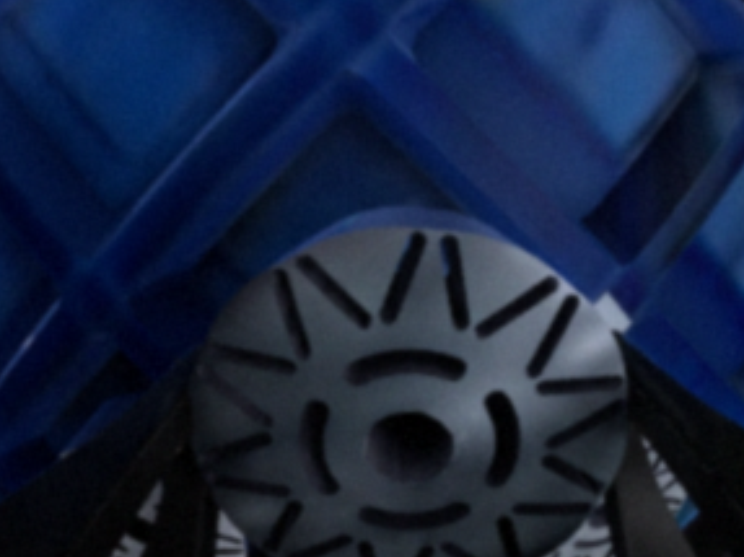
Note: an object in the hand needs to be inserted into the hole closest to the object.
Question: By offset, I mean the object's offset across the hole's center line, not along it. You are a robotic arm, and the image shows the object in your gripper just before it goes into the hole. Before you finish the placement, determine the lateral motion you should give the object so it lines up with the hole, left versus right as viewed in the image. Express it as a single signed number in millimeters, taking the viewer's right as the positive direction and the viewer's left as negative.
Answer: -9.5 mm
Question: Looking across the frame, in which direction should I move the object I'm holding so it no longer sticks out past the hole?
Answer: To the left.
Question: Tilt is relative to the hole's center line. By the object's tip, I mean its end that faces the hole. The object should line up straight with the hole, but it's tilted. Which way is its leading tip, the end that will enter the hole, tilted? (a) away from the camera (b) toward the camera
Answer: a
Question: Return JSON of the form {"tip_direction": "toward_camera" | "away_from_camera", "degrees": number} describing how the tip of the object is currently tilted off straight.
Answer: {"tip_direction": "away_from_camera", "degrees": 5}
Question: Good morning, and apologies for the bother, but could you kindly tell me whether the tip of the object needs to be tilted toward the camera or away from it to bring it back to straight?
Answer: Toward
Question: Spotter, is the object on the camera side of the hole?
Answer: No
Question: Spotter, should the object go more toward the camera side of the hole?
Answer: Yes
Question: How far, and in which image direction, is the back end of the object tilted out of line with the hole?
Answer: 6° to the left
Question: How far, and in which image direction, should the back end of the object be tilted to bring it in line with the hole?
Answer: 6° to the right
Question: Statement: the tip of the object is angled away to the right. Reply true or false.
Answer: true
